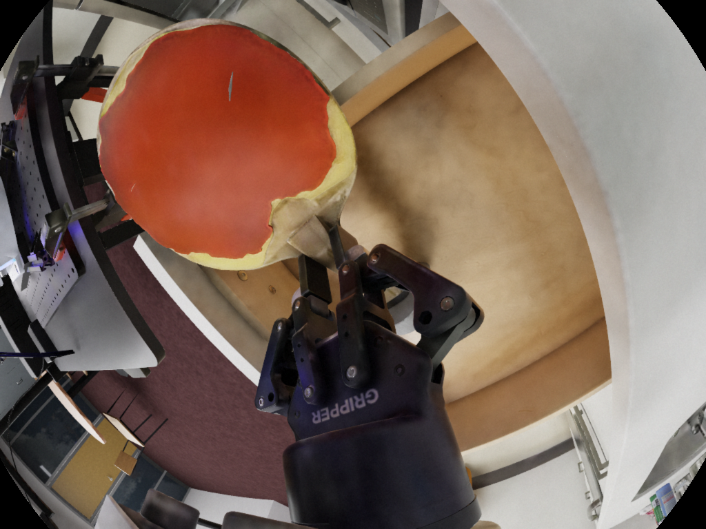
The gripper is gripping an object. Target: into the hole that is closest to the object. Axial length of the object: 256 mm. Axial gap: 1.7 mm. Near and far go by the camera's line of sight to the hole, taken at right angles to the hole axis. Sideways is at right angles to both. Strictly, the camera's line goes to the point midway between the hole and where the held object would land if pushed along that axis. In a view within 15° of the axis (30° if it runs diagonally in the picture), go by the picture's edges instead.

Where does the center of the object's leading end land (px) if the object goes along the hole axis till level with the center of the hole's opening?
(391,289)
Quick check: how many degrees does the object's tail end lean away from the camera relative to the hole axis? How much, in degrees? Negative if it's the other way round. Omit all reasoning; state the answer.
1
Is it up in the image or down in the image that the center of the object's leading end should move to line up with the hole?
down
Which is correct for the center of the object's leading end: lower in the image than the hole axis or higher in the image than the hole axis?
higher
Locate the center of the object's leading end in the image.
(390,289)
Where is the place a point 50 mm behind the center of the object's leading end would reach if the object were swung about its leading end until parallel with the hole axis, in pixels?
(353,262)
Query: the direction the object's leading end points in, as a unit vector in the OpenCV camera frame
[0.65, 0.48, 0.60]
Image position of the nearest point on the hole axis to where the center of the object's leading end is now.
(389,291)
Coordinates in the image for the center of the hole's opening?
(390,292)
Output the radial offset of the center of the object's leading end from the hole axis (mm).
2.5 mm
